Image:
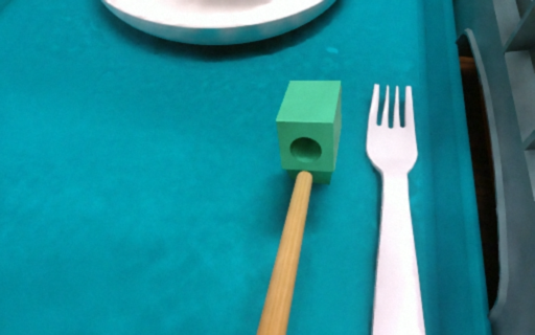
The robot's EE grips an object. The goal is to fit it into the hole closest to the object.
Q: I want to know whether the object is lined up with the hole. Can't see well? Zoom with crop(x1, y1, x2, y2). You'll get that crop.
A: crop(250, 130, 370, 250)
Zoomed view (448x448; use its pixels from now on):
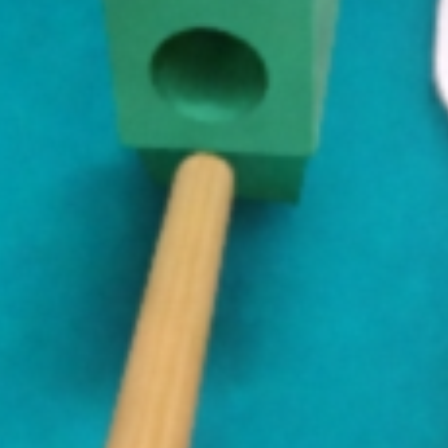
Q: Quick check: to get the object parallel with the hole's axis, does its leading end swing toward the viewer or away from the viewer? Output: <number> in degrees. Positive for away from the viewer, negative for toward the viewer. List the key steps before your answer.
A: If it were straight, the object would be seen about 42° from end-on
It's seen about 40° from end-on
Its tail end leans 42 - 40 = 2° toward the viewer, so its leading end points away from the viewer
Answer: -2
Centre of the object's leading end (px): [206, 171]
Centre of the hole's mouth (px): [208, 75]
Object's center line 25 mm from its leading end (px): [160, 386]
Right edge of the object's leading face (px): [235, 177]
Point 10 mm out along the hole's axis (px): [190, 146]
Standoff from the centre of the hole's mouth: 11.9 mm
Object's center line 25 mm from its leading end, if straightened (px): [154, 393]
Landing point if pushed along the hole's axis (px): [226, 85]
